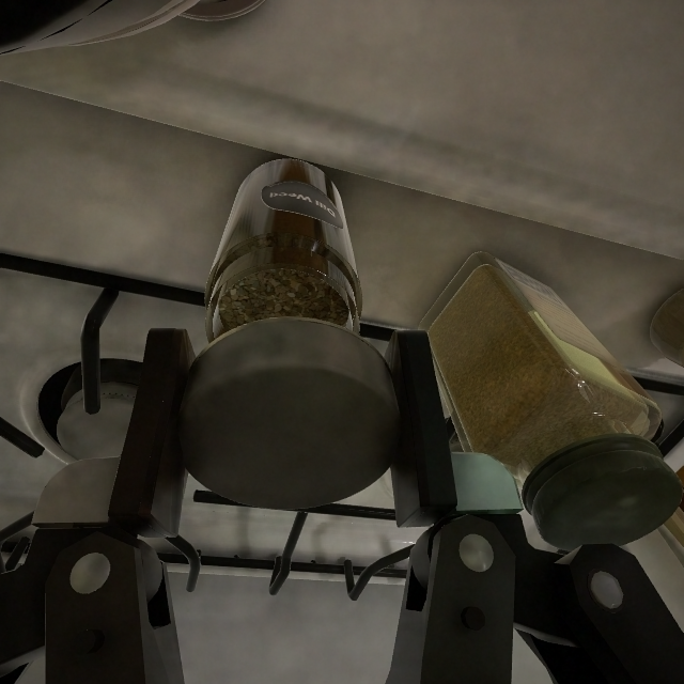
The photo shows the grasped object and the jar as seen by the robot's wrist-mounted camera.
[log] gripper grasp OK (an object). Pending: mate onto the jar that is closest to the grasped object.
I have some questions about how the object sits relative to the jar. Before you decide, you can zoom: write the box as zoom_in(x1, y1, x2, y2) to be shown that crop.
zoom_in(70, 210, 460, 600)
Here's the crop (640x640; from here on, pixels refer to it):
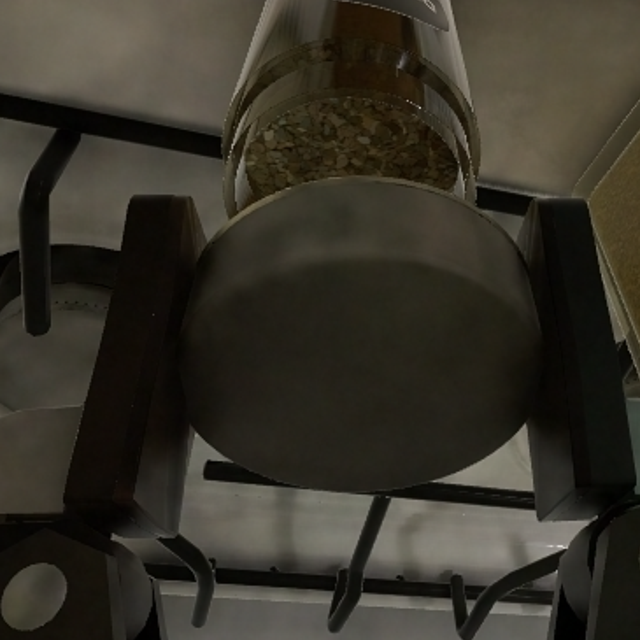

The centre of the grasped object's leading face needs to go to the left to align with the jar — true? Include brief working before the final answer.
Leading end at [365, 311], jar at [351, 202]
Gap along the axis ≈ 22.2 mm
Pushed straight on, it lands at [366, 214]
Its miss has a component of 15.6 px to the right
Scale that way ≈ 6.41 px/mm
Offset = 15.6 / 6.41 = 2.4 mm
So: yes

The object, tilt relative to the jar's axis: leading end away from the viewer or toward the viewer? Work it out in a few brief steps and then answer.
If it were straight, the object would be seen about 43° from end-on
It's seen about 46° from end-on
Its rear end leans 46 - 43 = 3° away from the viewer, so its leading end points toward the viewer
So: toward

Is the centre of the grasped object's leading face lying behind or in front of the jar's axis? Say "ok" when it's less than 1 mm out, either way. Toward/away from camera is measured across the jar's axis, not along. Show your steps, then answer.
Leading end at [365, 311], jar at [351, 202]
Gap along the axis ≈ 22.2 mm
Pushed straight on, it lands at [366, 214]
Its miss has a component of 12.2 px away from the viewer
Scale that way ≈ 5.2 px/mm
Offset = 12.2 / 5.2 = 2.3 mm
So: behind

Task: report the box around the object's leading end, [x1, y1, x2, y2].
[190, 173, 531, 415]

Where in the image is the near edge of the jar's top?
[354, 86]

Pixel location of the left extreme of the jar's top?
[221, 197]

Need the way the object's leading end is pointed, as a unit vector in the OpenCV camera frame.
[-0.08, -0.62, 0.78]

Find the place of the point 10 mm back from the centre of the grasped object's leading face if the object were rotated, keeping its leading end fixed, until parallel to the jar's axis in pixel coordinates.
[363, 367]
